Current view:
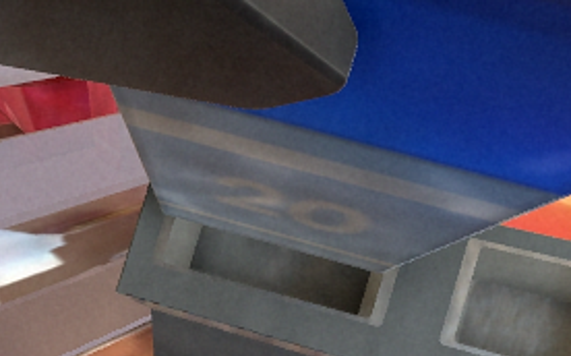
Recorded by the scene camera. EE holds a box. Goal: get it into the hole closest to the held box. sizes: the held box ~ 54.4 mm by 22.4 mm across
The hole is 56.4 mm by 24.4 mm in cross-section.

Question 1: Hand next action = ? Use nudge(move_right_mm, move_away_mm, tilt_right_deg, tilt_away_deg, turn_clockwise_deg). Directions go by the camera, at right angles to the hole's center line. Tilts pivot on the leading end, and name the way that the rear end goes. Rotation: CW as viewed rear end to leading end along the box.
nudge(-2.8, -7.8, -8, 4, 1)
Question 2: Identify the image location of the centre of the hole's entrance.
(274, 244)
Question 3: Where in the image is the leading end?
(283, 198)
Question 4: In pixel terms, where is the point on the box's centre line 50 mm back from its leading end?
(335, 87)
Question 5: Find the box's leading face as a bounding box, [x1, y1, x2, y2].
[161, 124, 408, 274]
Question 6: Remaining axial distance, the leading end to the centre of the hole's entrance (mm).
Unclear from nearly end-on: probably 0 to 14 mm. A side view would help.
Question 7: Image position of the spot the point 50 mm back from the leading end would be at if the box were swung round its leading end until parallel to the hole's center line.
(281, 68)
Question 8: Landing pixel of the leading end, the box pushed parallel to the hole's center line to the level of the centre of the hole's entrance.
(283, 214)
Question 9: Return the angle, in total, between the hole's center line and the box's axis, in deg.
9°
